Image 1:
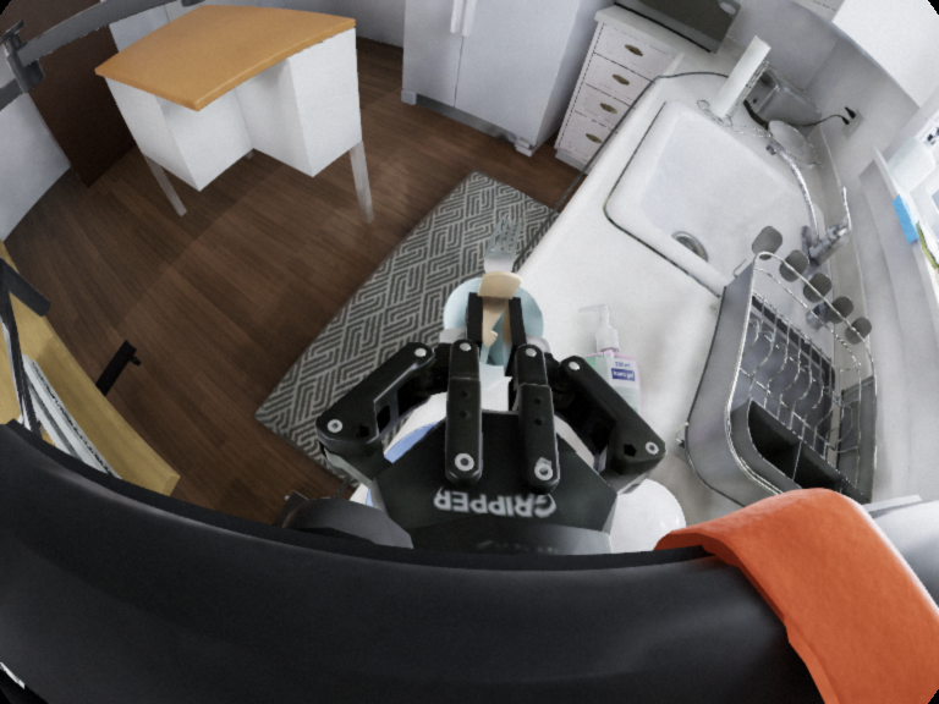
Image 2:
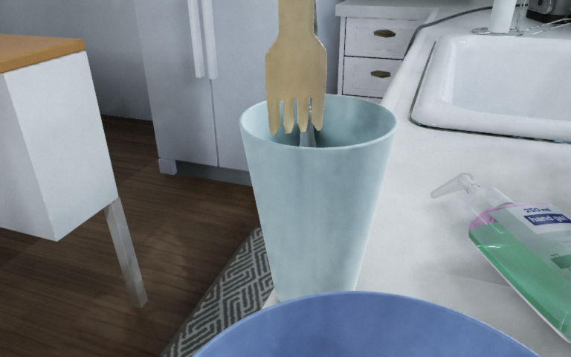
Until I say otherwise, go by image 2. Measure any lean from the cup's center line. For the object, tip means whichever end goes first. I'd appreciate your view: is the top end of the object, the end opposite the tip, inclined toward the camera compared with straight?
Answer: Yes
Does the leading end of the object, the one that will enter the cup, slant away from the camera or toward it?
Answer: away
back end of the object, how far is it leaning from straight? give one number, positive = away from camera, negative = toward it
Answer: -14°
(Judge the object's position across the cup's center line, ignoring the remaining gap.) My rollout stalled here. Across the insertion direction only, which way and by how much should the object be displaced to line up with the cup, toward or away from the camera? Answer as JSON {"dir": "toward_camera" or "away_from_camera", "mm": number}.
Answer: {"dir": "away_from_camera", "mm": 30.2}
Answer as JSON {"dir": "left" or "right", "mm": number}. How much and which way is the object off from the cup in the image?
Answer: {"dir": "left", "mm": 11.7}
